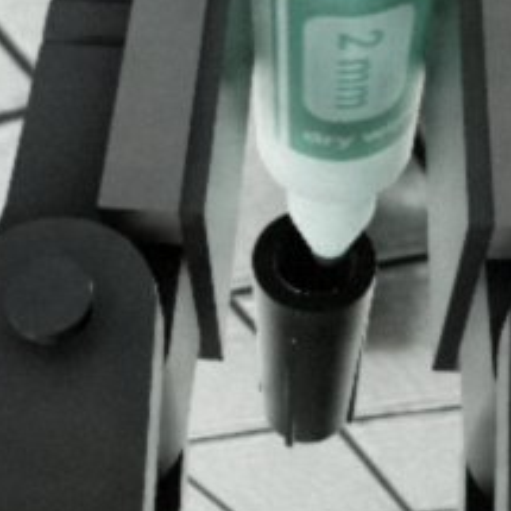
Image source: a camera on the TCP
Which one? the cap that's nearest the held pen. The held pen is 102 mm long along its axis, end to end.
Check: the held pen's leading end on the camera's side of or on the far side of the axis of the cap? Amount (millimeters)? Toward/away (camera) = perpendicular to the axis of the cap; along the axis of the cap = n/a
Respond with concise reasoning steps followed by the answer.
Leading end at [328, 251], cap at [314, 258]
Gap along the axis ≈ 2.2 mm
Pushed straight in, it lands at [327, 261]
Its miss has a component of 1.9 px towards the camera
Scale that way ≈ 6.69 px/mm
Offset = 1.9 / 6.69 = 0.3 mm
Answer: Camera's side, 0.3 mm
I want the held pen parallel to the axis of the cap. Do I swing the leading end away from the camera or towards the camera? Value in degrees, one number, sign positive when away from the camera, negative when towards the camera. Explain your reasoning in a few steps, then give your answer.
If it were straight, the held pen would be seen about 33° from end-on
It's seen about 26° from end-on
Its rear end leans 33 - 26 = 7° towards the camera, so its leading end points away from the camera
Answer: -7
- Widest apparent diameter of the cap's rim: 81 px
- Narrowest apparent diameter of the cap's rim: 68 px
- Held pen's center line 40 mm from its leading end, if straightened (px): [345, 23]
